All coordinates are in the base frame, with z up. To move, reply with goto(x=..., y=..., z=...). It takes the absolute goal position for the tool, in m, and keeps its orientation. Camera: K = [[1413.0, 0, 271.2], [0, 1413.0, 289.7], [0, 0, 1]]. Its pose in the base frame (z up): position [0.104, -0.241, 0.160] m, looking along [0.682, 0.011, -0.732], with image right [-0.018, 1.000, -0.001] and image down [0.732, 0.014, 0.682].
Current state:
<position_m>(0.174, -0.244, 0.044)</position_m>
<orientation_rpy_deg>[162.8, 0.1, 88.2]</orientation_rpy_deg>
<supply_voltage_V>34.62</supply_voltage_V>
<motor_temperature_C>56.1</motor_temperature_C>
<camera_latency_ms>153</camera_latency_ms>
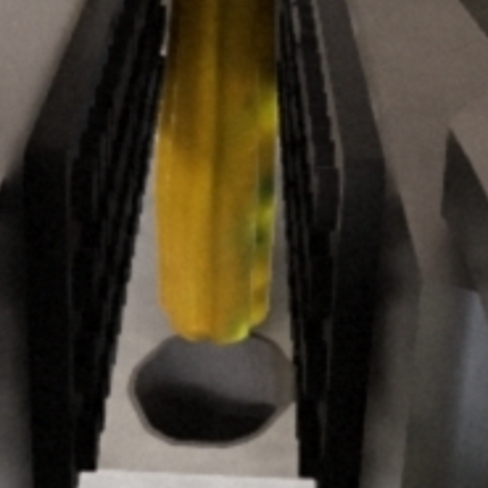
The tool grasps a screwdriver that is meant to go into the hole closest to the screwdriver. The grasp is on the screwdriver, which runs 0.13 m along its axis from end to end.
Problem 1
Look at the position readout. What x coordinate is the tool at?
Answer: 0.174
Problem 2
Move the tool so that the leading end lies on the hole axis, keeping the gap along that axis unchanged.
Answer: goto(x=0.174, y=-0.244, z=0.053)
